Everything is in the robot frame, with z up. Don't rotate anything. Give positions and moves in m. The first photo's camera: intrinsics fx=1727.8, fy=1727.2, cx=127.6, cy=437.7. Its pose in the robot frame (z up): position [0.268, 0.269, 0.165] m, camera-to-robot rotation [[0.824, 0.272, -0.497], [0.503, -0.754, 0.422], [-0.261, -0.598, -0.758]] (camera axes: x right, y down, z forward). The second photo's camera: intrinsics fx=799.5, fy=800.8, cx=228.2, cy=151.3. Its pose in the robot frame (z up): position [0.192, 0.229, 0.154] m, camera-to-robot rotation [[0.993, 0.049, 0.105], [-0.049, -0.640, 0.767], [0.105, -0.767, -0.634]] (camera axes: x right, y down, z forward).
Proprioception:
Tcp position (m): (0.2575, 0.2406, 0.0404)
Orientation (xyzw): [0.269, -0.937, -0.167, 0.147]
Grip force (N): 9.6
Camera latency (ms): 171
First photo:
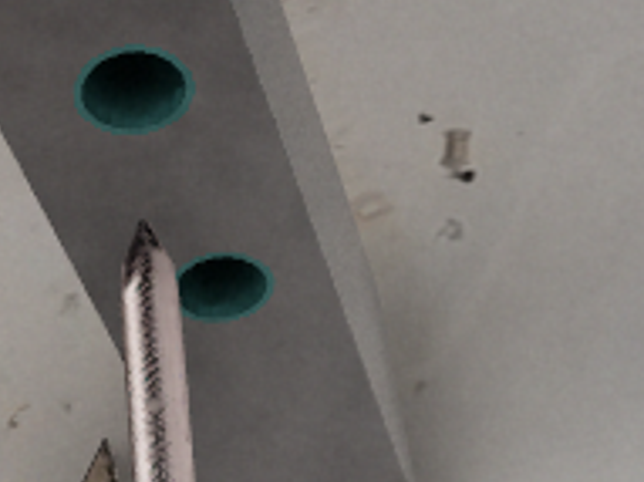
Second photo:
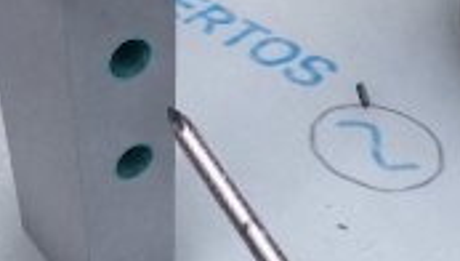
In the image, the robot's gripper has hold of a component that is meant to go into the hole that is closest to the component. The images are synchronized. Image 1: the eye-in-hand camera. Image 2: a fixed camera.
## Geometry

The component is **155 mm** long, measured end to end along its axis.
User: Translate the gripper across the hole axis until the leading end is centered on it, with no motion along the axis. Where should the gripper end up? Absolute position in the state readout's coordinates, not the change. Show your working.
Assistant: Now at (0.2575, 0.2406, 0.0404)
Move by (0.0003, 0.0002, 0.0021)
x: 0.2575 + 0.0003 = 0.2578
y: 0.2406 + 0.0002 = 0.2408
z: 0.0404 + 0.0021 = 0.0425
Answer: (0.2578, 0.2408, 0.0425)

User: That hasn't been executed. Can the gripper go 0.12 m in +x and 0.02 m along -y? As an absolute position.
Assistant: (0.3775, 0.2206, 0.0404)
